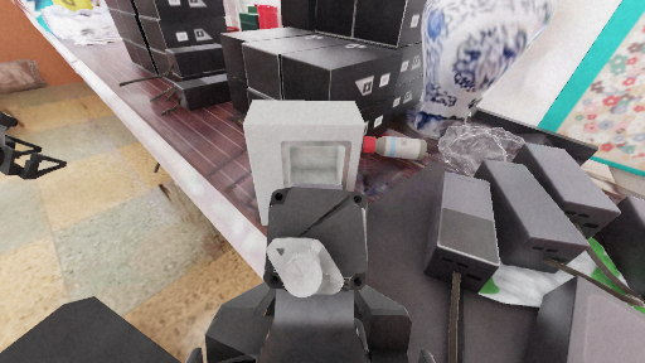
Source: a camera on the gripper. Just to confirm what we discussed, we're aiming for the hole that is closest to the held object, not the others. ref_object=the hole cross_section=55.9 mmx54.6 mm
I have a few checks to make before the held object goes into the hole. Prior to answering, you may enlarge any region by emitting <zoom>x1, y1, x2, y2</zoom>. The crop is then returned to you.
<zoom>250, 120, 380, 250</zoom>
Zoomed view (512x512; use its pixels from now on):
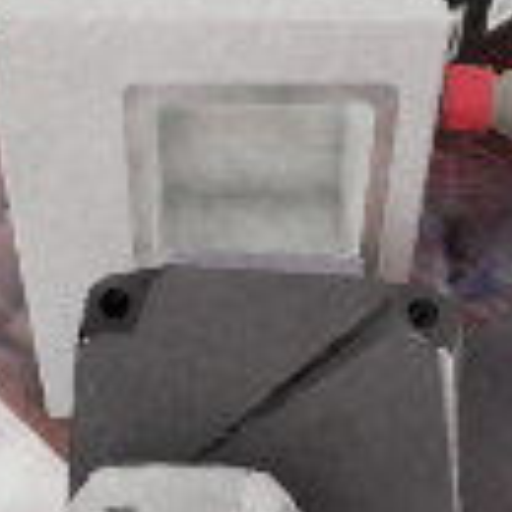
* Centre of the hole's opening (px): [259, 194]
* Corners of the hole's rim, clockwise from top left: [145, 103], [376, 102], [356, 271], [156, 275]
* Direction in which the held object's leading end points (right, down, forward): [0.00, -0.71, 0.71]
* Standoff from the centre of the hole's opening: 9 mm
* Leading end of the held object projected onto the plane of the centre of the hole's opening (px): [258, 289]
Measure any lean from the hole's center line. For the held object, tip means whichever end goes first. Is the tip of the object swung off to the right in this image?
Yes.
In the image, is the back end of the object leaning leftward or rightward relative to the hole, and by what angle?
Leftward, 4°
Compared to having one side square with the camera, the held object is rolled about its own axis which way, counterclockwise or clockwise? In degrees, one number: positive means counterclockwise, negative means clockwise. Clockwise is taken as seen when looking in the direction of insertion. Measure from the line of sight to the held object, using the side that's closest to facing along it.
-1
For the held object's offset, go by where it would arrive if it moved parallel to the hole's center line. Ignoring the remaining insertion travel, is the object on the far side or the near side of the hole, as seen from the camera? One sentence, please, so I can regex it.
It is on the far side.
